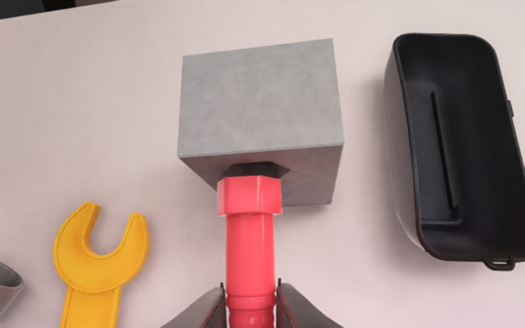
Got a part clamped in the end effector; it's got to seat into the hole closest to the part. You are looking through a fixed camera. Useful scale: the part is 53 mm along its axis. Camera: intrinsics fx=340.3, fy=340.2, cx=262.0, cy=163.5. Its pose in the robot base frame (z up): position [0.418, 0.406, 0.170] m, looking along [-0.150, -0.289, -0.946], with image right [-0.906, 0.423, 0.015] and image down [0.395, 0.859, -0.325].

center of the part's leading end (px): [248, 180]
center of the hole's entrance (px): [256, 172]
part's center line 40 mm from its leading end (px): [251, 313]
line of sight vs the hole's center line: 72°
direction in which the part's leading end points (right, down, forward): [-0.03, -0.98, 0.21]
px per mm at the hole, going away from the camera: 0.9
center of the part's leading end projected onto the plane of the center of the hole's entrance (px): [248, 171]
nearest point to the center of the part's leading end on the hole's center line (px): [256, 182]
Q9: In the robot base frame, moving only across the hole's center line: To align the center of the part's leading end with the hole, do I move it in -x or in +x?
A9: -x
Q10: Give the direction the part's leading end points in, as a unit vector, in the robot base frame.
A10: [-0.39, -0.91, 0.12]
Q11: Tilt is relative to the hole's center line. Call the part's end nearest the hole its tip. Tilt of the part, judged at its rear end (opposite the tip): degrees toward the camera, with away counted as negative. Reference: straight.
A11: -7°
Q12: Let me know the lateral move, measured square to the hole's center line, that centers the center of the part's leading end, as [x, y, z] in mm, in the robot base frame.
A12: [-2.4, 1.0, -1.6]
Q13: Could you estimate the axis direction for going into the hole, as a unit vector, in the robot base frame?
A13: [-0.40, -0.92, 0.00]
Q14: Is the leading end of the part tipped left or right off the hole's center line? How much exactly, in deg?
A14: 0°
